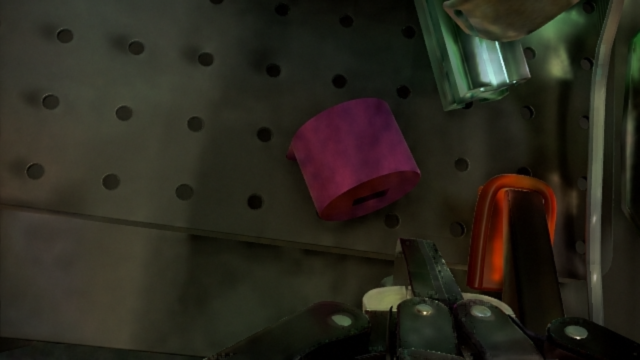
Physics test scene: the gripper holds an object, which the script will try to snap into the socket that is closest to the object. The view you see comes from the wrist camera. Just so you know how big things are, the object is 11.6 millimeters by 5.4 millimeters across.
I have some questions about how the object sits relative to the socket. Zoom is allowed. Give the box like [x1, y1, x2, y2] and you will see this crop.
[270, 180, 450, 360]
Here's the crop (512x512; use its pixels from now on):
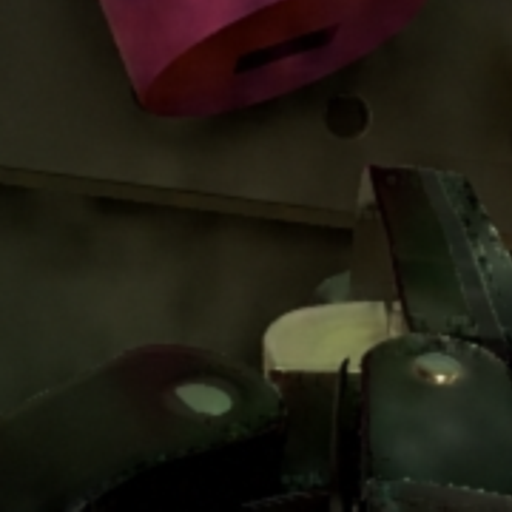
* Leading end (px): (339, 283)
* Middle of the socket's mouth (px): (286, 49)
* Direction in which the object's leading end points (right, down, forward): [-0.44, -0.70, 0.57]
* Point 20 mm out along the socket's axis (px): (355, 208)
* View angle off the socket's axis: 73°
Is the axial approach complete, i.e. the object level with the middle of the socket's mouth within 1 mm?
No
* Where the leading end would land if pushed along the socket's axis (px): (245, 60)
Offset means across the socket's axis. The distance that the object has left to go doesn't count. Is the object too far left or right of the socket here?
left
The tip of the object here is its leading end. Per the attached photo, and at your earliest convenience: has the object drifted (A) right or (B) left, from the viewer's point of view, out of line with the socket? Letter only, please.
B
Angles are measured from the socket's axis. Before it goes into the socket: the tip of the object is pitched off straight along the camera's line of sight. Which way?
Away from the lens
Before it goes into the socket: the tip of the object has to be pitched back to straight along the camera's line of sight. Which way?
Toward the lens
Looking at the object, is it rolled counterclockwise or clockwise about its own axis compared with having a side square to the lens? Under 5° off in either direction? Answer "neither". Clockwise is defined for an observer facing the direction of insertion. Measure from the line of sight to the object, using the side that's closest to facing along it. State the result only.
Clockwise
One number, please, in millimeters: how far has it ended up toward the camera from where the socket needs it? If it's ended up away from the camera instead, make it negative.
+2.2 mm
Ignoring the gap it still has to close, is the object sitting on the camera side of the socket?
Yes
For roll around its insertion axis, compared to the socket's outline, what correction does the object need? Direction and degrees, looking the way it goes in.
Counterclockwise 7°
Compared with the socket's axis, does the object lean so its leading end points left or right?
Left
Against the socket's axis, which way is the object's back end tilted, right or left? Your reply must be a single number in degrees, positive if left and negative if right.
-9
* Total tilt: 17°
